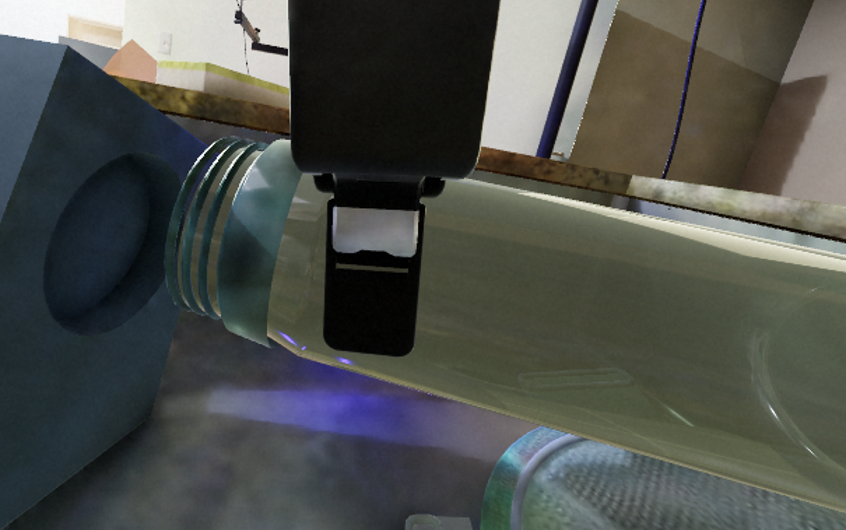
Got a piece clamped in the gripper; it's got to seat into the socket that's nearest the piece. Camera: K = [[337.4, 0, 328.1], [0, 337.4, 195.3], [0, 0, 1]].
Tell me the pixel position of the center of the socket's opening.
(131, 241)
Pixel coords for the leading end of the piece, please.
(218, 221)
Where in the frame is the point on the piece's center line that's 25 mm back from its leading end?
(284, 237)
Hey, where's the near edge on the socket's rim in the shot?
(53, 229)
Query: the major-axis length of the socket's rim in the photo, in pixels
197 px
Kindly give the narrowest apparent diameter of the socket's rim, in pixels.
121 px
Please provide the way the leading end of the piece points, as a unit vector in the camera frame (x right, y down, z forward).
[-0.97, -0.21, 0.13]
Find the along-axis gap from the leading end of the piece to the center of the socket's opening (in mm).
30.3 mm
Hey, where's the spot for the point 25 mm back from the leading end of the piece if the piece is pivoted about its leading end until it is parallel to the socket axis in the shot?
(284, 236)
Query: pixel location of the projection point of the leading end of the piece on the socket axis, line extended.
(207, 260)
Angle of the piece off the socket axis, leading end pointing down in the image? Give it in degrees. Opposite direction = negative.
0
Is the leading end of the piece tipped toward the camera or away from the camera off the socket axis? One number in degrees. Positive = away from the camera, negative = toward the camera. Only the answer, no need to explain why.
0
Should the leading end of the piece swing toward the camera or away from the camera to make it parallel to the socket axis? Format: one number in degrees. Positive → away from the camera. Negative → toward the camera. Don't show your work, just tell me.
0
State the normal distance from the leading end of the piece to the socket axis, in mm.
14.0 mm
